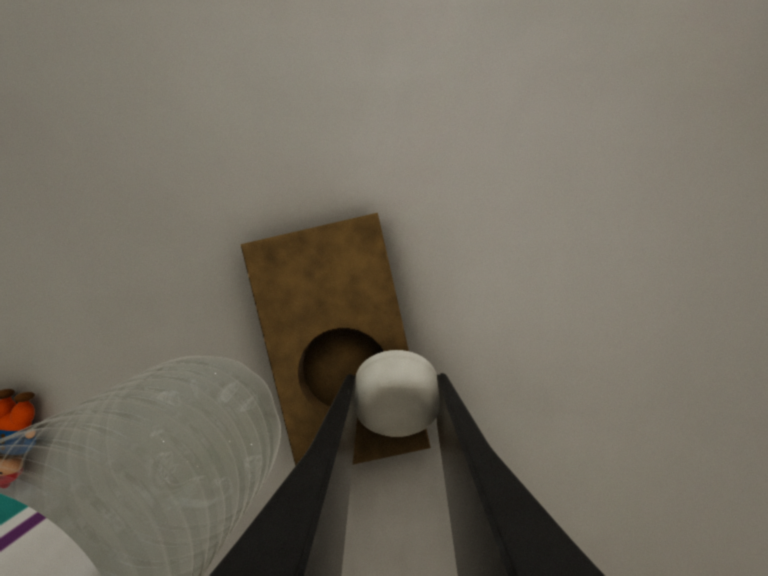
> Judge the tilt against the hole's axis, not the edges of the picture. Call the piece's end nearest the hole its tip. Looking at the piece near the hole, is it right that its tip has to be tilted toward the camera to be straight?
No
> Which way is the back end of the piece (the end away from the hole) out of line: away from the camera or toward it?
Away from the camera
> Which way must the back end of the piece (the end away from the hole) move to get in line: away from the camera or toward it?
Toward it
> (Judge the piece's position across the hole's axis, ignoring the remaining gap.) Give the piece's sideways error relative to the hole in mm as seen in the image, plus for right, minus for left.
+19.0 mm
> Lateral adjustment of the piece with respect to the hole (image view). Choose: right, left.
Left
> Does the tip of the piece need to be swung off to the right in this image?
Yes.
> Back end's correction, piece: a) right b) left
b
